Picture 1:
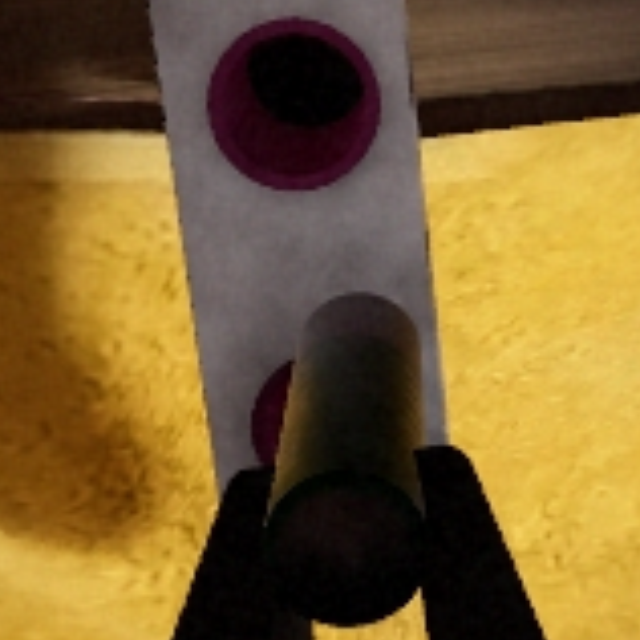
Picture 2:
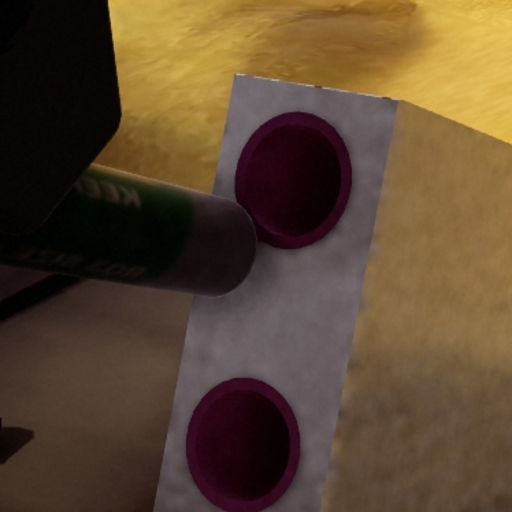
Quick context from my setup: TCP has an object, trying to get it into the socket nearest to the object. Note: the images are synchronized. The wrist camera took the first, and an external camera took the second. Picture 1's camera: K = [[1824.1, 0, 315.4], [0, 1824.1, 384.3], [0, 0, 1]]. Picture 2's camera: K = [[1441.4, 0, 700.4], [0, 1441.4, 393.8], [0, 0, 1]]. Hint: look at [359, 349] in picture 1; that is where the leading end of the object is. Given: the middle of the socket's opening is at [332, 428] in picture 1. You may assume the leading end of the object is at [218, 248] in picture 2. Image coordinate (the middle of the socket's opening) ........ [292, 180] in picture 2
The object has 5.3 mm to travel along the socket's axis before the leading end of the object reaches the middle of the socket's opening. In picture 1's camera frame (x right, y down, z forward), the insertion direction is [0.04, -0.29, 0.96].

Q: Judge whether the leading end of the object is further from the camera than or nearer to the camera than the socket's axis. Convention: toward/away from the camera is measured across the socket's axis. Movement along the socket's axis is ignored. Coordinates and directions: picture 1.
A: Nearer

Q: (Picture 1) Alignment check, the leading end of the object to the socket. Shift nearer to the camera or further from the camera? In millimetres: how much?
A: Further, 8.9 mm

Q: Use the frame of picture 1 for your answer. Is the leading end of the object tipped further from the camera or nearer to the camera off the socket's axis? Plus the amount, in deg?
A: Nearer, 1°

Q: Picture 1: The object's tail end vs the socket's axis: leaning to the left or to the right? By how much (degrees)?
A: 0°
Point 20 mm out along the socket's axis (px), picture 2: [161, 144]
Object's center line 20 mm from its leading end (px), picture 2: [73, 217]
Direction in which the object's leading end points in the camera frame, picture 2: [0.33, 0.04, 0.94]
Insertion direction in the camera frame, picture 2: [0.33, 0.02, 0.94]
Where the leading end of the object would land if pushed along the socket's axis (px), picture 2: [250, 254]
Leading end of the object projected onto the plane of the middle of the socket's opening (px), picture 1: [360, 332]
